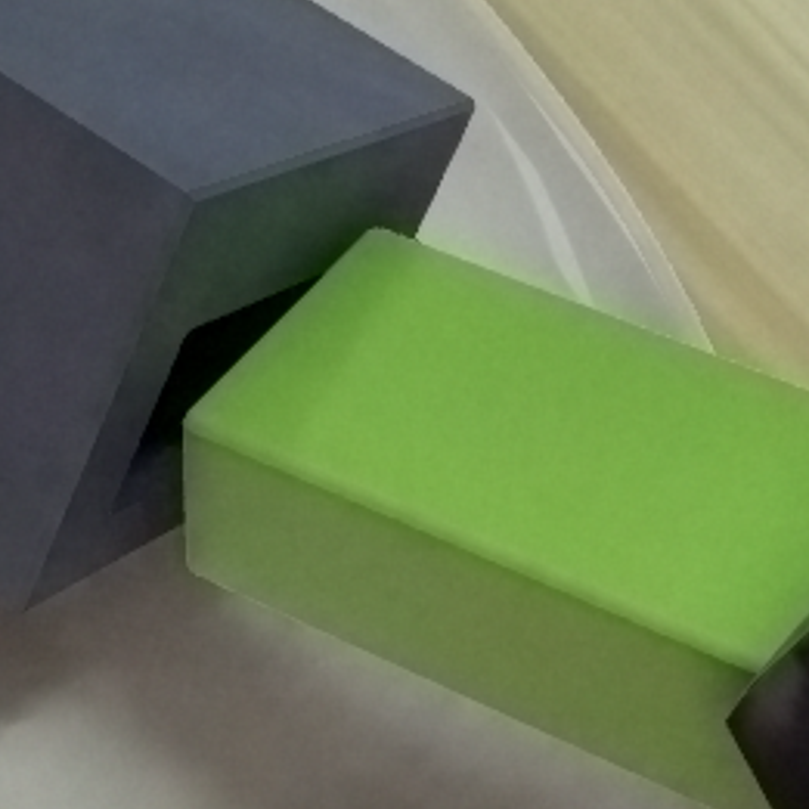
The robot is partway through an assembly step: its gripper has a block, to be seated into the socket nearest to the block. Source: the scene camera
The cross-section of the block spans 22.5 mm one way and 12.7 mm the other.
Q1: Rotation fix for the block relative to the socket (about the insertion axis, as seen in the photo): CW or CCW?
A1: CW

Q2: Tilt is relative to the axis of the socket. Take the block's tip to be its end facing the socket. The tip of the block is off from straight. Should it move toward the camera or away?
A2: toward

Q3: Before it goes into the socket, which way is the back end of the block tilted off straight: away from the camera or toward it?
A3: The back end is tilted 6° toward the camera.

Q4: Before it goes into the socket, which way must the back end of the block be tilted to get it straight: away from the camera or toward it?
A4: The back end must be tilted 6° away from the camera.

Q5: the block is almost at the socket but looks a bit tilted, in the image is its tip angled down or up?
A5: its tip is angled down.

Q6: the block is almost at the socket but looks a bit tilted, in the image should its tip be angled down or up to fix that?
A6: its tip should be angled up.
